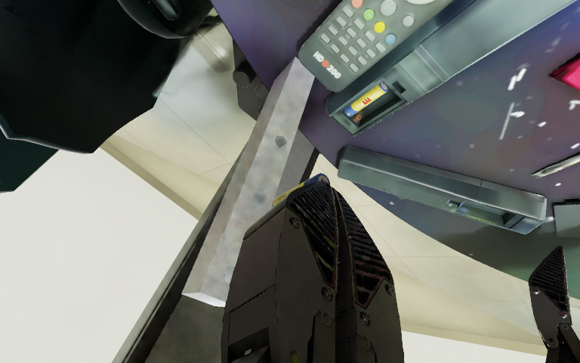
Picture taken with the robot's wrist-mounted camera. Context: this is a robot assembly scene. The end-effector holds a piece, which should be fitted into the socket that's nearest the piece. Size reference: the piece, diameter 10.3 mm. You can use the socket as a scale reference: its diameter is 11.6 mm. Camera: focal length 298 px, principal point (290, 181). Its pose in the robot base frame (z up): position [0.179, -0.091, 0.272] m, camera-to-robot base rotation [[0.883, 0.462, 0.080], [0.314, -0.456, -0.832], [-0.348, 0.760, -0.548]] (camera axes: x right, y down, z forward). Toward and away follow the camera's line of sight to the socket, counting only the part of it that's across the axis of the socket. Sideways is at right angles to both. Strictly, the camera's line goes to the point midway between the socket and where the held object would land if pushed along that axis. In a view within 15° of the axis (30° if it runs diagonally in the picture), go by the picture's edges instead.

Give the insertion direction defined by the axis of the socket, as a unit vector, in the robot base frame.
[-0.28, -0.96, 0.00]
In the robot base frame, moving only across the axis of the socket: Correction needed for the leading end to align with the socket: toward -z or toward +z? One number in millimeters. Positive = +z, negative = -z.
-2.7
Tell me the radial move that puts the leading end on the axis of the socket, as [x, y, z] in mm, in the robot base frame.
[-8.6, 2.5, -2.7]
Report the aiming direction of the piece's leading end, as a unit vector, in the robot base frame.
[-0.30, -0.95, 0.08]
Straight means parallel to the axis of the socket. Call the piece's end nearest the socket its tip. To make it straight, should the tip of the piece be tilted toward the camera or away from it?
The tip should be tilted 4.7° away from the camera.
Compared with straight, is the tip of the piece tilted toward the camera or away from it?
The tip is tilted 4.7° toward the camera.
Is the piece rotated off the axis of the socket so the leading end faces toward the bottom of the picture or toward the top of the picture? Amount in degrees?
1.2° down
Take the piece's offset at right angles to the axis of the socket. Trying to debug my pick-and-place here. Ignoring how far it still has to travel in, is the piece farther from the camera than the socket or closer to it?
Farther
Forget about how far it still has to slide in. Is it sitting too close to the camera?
No
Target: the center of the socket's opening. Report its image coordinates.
(260, 199)
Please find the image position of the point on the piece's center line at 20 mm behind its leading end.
(297, 195)
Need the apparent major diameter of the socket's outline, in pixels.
17
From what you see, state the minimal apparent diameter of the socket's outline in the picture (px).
15
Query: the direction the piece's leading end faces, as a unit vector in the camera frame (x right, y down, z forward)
[-0.59, 0.36, 0.72]
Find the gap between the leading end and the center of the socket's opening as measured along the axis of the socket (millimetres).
12.3
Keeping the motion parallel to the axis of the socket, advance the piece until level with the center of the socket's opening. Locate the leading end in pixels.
(269, 210)
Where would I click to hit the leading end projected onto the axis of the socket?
(269, 194)
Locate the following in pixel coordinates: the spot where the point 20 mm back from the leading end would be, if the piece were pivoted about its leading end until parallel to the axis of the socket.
(296, 197)
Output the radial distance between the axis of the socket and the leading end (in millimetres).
9.3
